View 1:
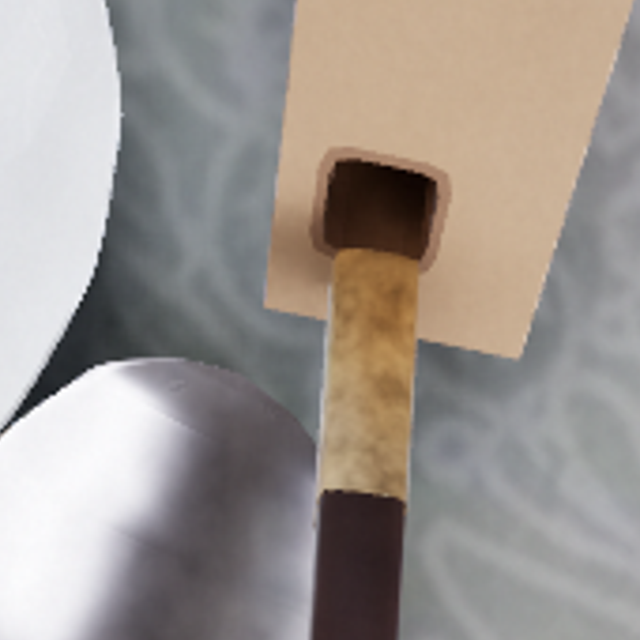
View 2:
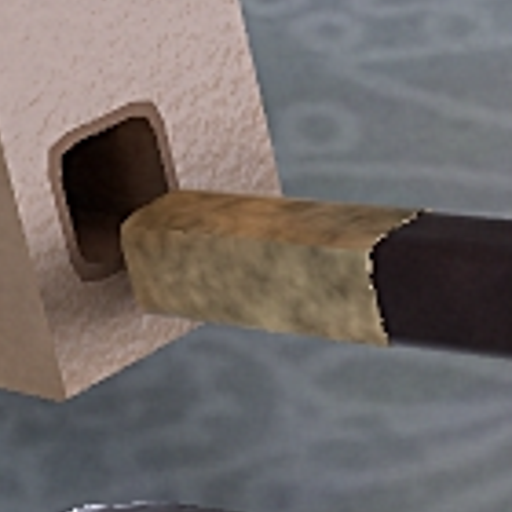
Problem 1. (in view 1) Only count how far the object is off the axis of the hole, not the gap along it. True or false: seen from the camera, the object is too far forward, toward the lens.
False

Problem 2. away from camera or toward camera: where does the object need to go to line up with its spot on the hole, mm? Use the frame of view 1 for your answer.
toward camera, 4.2 mm

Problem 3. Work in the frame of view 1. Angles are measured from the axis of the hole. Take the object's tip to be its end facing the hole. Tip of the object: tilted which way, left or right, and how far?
3° to the left

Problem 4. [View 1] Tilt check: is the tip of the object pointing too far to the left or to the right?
left

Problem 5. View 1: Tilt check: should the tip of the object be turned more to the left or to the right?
right
